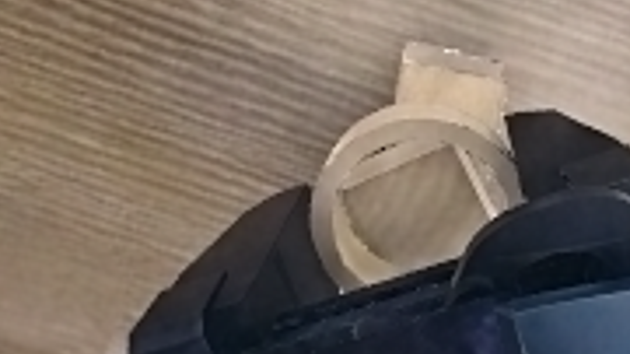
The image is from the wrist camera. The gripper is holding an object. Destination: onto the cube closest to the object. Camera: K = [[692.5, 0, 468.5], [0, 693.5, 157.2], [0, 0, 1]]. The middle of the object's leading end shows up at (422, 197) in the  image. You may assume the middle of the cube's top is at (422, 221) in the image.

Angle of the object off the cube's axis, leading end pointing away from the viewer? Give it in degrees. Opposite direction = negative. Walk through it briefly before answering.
If it were straight, the object would be seen about 15° from end-on
It's seen about 19° from end-on
Its tail end leans 19 - 15 = 4° away from the viewer, so its leading end points toward the viewer
So: -4

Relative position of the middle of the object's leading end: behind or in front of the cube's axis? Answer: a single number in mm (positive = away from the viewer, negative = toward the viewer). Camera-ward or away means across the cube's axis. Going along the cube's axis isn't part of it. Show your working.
Leading end at (422, 197), cube at (422, 221)
Gap along the axis ≈ 12.2 mm
Pushed straight on, it lands at (423, 184)
Its miss has a component of 37.3 px toward the viewer
Scale that way ≈ 4.24 px/mm
Offset = 37.3 / 4.24 = 8.8 mm
So: -8.8
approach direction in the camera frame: [-0.03, -0.20, 0.98]
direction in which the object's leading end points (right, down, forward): [-0.06, -0.28, 0.96]
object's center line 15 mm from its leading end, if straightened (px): (419, 217)
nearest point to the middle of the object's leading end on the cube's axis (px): (420, 237)
